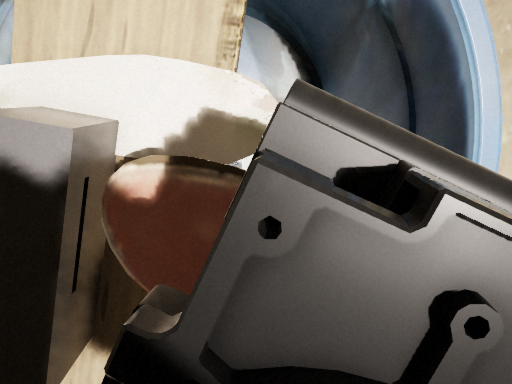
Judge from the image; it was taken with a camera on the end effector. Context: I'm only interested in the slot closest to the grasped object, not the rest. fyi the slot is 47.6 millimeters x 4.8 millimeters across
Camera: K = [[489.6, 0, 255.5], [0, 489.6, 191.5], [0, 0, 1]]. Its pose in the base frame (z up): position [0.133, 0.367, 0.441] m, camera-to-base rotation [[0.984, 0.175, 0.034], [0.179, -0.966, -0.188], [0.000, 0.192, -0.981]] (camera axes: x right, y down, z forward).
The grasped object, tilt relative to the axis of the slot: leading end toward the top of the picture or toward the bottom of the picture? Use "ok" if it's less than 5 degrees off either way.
up
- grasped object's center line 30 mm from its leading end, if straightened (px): (197, 201)
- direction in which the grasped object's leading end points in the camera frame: [-0.87, -0.49, 0.13]
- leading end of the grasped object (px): (106, 185)
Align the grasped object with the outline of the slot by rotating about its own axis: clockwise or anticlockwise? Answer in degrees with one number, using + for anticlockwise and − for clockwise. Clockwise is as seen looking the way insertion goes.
+1
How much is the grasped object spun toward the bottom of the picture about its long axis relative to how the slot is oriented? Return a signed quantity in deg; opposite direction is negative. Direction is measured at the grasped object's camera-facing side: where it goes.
-1
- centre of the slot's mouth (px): (80, 236)
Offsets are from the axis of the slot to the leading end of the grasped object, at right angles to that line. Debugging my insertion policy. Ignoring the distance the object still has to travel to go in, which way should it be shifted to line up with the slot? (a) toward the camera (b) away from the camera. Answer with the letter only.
b
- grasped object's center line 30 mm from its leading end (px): (184, 231)
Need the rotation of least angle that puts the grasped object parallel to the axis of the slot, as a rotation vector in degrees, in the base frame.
[0, 13, 17]
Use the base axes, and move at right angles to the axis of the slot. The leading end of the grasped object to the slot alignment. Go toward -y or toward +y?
-y
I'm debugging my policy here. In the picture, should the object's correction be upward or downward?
Downward
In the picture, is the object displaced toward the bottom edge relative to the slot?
No
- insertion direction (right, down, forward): [-0.98, -0.18, -0.03]
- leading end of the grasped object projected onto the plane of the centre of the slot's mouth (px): (60, 177)
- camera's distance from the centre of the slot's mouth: 20.3 cm
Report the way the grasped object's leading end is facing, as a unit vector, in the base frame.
[-0.93, 0.29, -0.22]
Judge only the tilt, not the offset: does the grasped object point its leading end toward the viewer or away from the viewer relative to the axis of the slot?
away
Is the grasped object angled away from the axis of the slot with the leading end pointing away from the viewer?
yes
